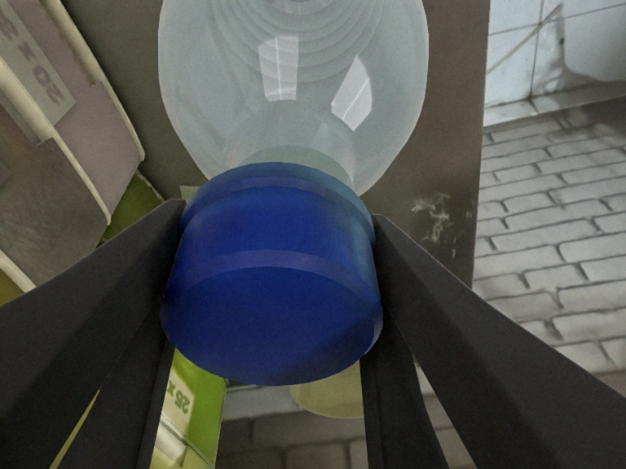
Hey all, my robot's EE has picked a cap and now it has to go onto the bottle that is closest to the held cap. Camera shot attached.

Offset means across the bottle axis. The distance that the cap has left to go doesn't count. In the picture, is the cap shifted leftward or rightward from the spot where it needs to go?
It's shifted leftward.
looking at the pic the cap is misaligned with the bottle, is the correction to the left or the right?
to the right
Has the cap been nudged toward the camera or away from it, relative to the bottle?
Away from it
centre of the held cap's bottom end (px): (278, 243)
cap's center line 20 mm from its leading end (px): (272, 335)
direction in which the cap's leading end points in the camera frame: [-0.02, -0.68, 0.74]
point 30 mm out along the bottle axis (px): (286, 327)
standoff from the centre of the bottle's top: 10.3 mm
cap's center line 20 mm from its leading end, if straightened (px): (272, 335)
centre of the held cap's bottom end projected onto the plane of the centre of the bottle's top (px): (280, 208)
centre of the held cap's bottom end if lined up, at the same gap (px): (289, 237)
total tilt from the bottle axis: 1°
